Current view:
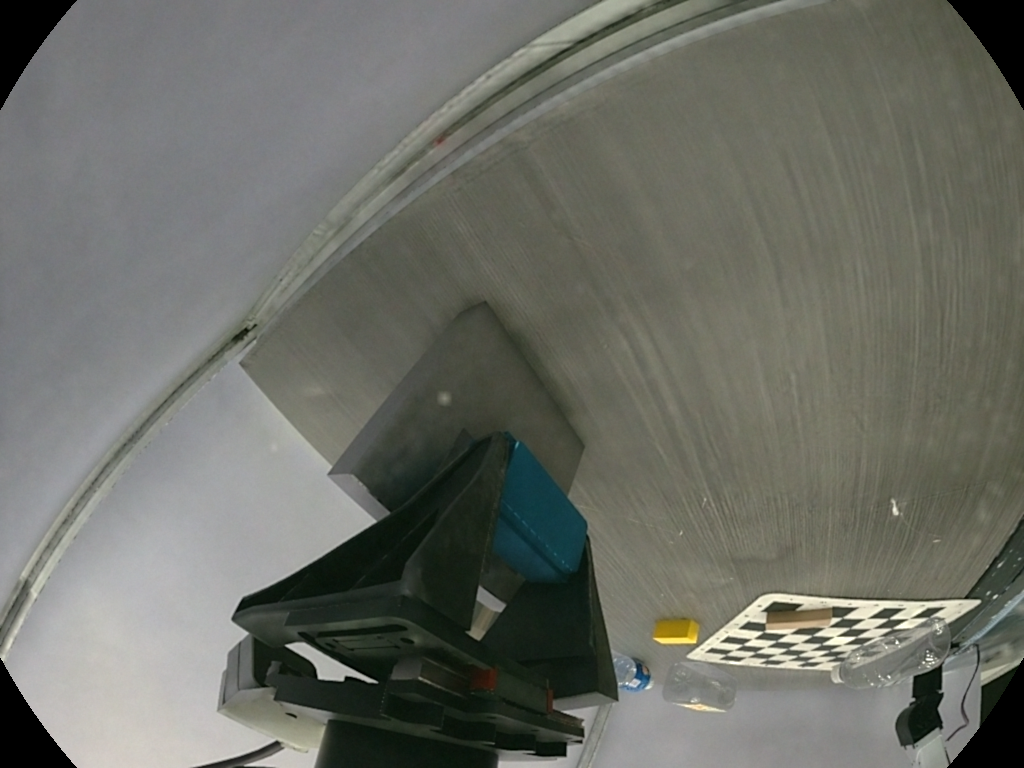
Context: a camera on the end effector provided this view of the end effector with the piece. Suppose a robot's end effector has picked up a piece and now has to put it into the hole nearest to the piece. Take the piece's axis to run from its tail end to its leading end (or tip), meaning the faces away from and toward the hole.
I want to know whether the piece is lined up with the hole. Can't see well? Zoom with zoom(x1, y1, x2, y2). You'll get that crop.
zoom(350, 380, 610, 640)
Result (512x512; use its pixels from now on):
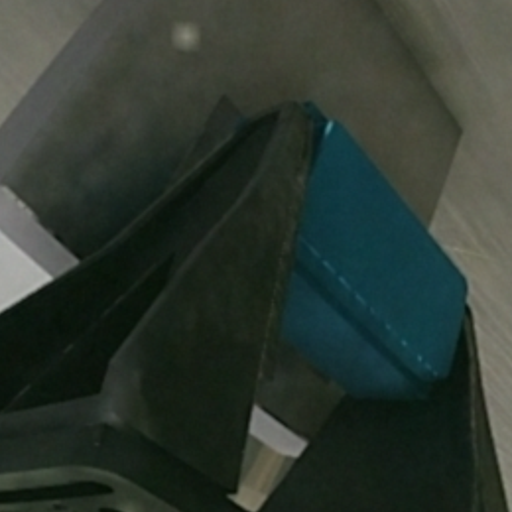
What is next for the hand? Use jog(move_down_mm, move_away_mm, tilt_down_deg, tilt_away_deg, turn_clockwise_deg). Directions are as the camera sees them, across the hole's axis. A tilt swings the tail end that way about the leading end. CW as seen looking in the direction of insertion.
jog(-4.5, 3.3, 5, -2, 0)
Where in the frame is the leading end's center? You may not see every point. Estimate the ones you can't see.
[301, 269]
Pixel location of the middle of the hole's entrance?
[278, 249]
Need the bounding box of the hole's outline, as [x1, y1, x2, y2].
[144, 92, 377, 386]
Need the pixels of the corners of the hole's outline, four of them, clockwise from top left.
[223, 92], [377, 267], [328, 386], [144, 220]
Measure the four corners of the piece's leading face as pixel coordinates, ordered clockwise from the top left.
[239, 118], [392, 288], [357, 401], [176, 240]
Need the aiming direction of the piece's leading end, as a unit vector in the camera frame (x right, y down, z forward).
[-0.78, 0.28, 0.56]
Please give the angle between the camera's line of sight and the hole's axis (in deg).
47 degrees
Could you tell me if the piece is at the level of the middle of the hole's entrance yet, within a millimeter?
No
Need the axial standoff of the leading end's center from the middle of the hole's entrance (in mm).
10 mm
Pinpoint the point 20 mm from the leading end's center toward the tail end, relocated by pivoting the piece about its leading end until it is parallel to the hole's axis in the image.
[376, 270]
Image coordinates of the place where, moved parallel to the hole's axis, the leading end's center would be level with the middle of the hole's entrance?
[267, 269]
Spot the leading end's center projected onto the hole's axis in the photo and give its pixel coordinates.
[311, 249]
